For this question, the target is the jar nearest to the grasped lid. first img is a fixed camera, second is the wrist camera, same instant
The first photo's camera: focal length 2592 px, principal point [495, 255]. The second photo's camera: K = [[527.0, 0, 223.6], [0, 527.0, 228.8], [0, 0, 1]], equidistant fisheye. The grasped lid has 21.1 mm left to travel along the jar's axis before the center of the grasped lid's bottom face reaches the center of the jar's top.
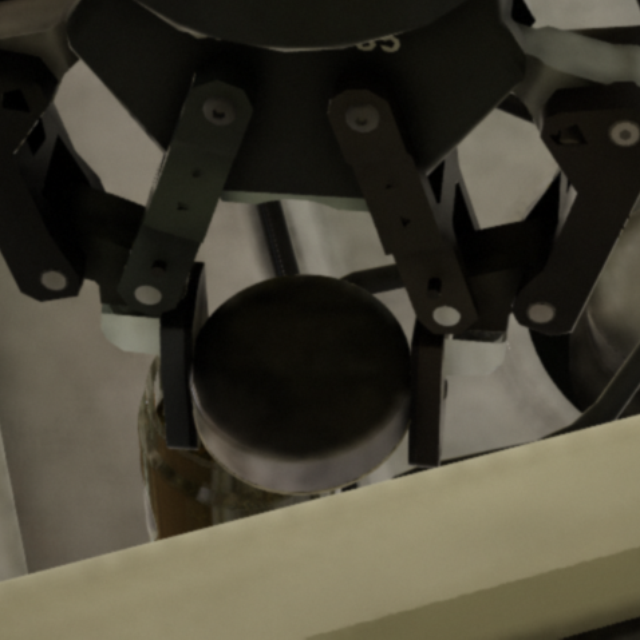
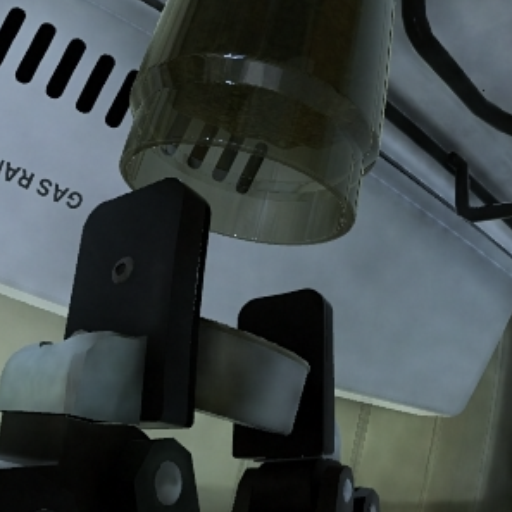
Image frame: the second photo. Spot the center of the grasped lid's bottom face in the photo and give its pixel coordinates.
[195, 337]
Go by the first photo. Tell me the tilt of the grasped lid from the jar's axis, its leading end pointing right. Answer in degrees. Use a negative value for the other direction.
4
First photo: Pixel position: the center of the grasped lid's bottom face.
[304, 399]
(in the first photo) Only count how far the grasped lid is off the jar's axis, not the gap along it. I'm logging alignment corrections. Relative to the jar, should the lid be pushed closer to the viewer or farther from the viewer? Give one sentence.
It should be pushed farther from the viewer.
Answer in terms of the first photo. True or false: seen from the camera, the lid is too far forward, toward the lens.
True
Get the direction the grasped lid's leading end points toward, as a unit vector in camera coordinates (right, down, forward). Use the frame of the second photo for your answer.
[0.28, -0.89, 0.35]
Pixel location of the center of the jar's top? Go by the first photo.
[239, 389]
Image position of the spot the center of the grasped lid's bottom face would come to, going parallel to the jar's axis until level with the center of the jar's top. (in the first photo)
[304, 449]
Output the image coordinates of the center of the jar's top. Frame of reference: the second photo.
[234, 201]
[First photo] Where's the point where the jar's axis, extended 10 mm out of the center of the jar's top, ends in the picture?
[237, 365]
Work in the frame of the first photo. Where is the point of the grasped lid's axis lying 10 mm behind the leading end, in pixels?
[300, 373]
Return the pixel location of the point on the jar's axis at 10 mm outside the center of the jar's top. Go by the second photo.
[219, 258]
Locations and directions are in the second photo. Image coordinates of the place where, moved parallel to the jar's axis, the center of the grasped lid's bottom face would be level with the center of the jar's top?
[222, 236]
